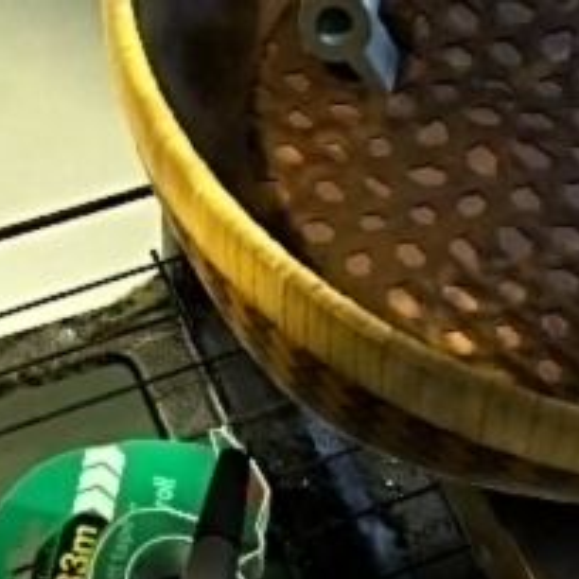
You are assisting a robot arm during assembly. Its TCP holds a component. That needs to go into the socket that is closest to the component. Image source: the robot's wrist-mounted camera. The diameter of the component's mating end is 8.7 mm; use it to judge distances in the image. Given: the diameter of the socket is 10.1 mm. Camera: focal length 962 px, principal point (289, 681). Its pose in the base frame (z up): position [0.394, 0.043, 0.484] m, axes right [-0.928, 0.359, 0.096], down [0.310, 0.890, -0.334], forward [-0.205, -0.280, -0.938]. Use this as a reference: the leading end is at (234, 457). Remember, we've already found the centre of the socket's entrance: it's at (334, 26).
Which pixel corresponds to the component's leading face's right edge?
(251, 462)

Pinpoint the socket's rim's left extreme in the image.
(315, 20)

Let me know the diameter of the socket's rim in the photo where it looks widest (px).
40 px

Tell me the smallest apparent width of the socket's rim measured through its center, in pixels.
37 px

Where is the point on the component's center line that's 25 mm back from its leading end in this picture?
(215, 551)

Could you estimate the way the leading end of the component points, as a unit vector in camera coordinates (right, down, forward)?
[0.12, -0.85, 0.50]

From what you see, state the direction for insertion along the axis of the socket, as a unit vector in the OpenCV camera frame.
[0.18, -0.92, 0.35]

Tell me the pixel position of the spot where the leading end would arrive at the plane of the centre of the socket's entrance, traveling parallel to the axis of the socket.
(336, 28)

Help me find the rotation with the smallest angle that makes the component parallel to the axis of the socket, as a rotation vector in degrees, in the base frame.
[-9, 5, -2]

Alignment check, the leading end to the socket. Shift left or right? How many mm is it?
left, 0.5 mm

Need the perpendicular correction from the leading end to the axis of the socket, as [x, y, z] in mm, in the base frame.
[0.4, -0.2, 0.4]

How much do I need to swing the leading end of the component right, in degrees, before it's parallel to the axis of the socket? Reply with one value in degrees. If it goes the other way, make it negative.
1.2

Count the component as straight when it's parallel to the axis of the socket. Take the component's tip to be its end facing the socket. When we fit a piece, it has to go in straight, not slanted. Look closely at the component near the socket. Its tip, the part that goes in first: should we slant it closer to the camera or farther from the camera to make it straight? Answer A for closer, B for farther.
A

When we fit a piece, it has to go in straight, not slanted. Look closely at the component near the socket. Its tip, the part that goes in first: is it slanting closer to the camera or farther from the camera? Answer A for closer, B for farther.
B

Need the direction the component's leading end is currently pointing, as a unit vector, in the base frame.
[-0.48, -0.86, -0.18]
